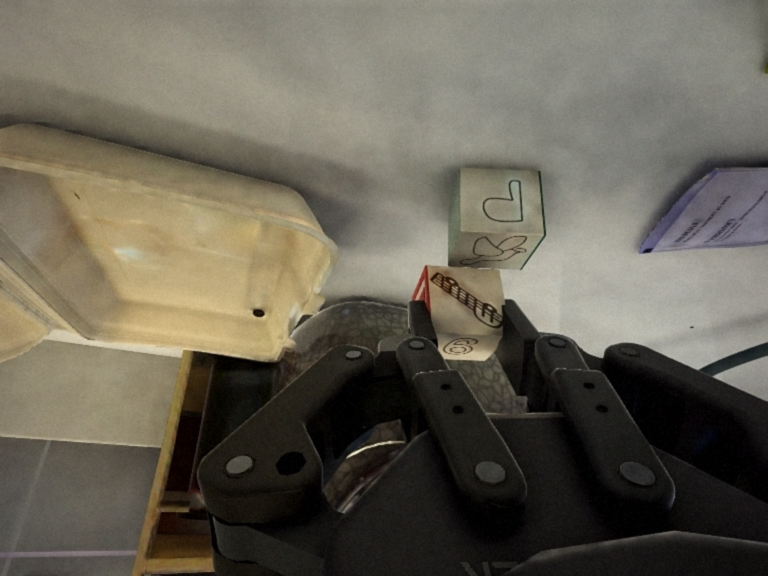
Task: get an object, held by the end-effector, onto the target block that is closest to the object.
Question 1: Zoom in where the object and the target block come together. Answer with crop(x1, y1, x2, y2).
crop(320, 130, 590, 400)
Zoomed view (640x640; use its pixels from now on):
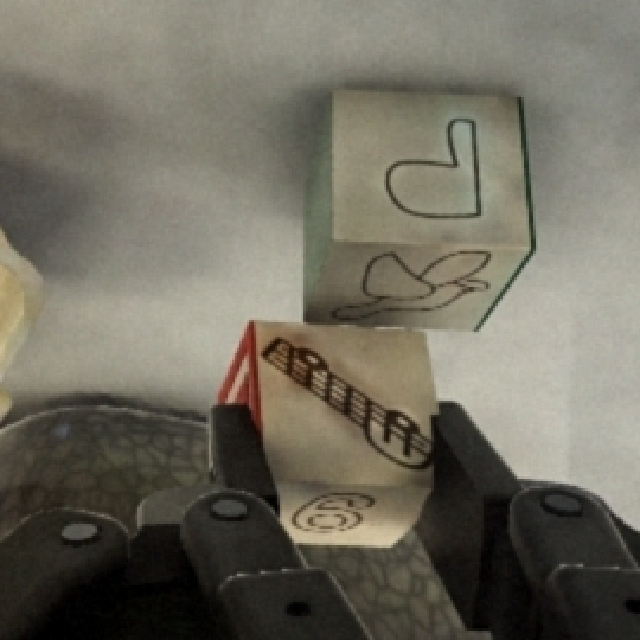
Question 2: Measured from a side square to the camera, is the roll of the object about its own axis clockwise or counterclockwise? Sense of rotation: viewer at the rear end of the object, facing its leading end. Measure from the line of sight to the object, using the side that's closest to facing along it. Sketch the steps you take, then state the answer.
Across its leading end, its midline runs from (232, 360) to (398, 370)
Square to the camera, that would run from (231, 372) to (403, 357)
So it's rolled about 17° clockwise
Final answer: clockwise
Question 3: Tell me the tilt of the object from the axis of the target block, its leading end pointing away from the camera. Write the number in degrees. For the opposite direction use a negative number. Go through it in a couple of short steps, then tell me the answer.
If it were straight, the object would be seen about 66° from end-on
It's seen about 62° from end-on
Its rear end leans 66 - 62 = 4° towards the camera, so its leading end points away from the camera
Final answer: 4
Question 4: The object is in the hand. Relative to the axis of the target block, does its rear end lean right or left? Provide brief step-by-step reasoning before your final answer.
Leading end at (316, 365)
20 mm back along its center line: (325, 467)
If it were straight, that would be at (317, 471)
The difference has a component of 8.3 px right
At about 5.88 px/mm, that's 8.3 / 5.88 = 1.4 mm
Its rear end leans asin(1.4 / 20) = 4° that way, so its leading end points left
Final answer: right
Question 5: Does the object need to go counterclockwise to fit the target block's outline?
Yes
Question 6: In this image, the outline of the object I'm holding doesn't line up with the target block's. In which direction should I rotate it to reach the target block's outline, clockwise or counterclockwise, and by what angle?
Counterclockwise, 6°.
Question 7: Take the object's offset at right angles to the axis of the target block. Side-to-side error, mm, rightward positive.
-16.4 mm
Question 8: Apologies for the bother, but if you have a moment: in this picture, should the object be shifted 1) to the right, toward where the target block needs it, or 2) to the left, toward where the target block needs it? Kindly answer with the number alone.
1
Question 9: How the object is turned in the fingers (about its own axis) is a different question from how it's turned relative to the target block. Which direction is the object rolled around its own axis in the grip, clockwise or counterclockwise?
clockwise
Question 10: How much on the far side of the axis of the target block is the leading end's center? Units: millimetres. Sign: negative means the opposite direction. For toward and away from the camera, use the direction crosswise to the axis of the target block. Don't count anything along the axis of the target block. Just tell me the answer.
15.6
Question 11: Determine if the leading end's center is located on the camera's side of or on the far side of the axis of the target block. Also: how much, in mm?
far side, 15.6 mm
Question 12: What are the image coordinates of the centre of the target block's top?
(410, 290)
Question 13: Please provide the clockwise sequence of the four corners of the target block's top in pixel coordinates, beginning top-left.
(330, 239), (537, 249), (477, 333), (302, 324)
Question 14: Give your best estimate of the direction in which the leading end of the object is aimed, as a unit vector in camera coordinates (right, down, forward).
[0.00, -0.88, 0.47]
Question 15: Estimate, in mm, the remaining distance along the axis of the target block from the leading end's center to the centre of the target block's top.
6.1 mm
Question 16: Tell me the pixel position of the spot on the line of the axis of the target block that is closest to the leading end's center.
(412, 323)
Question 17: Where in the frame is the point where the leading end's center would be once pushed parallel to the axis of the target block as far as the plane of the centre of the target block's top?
(315, 334)
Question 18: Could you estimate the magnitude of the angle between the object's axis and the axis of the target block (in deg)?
6 degrees
